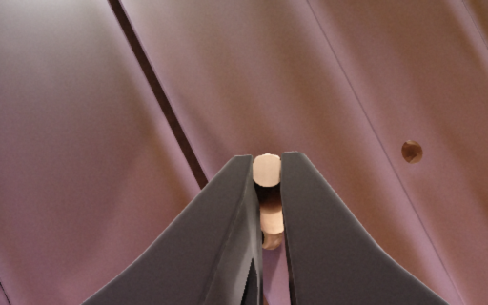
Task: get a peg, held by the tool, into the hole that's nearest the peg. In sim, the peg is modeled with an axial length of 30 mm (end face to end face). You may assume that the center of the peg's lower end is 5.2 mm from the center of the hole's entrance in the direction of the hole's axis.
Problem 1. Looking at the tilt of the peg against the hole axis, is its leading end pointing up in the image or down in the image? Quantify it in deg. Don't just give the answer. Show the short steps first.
Leading end at x=273, y=220
30 mm back along its center line: x=267, y=170
If it were straight, that would be at x=341, y=208
The difference has a component of 47.0 px up in the image
At about 7.23 px/mm, that's 47.0 / 7.23 = 6.5 mm
Its back end leans asin(6.5 / 30) = 13° that way, so its leading end points down in the image
Answer: Down, 13°
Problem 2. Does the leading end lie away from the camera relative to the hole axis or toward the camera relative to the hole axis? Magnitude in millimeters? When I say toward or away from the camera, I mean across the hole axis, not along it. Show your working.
Leading end at x=273, y=220, hole at x=269, y=236
Gap along the axis ≈ 5.2 mm
Pushed straight in, it lands at x=265, y=222
Its miss has a component of 2.1 px toward the camera
Scale that way ≈ 4.71 px/mm
Offset = 2.1 / 4.71 = 0.4 mm
Answer: Toward, 0.4 mm
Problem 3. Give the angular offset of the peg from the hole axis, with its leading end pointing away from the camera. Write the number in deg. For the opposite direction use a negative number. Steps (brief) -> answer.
Leading end at x=273, y=220
30 mm back along its center line: x=267, y=170
If it were straight, that would be at x=341, y=208
The difference has a component of 61.3 px toward the camera
At about 6.72 px/mm, that's 61.3 / 6.72 = 9.1 mm
Its back end leans asin(9.1 / 30) = 18° that way, so its leading end points away from the camera
Answer: +18
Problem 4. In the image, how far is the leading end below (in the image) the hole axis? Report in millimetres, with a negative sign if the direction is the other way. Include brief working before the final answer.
Leading end at x=273, y=220, hole at x=269, y=236
Gap along the axis ≈ 5.2 mm
Pushed straight in, it lands at x=265, y=222
Its miss has a component of 14.5 px up in the image
Scale that way ≈ 5.0 px/mm
Offset = 14.5 / 5.0 = 2.9 mm
Answer: -2.9
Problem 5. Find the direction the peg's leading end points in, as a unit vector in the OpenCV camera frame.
[0.08, 0.35, 0.93]
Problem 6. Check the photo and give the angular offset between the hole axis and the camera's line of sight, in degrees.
18°
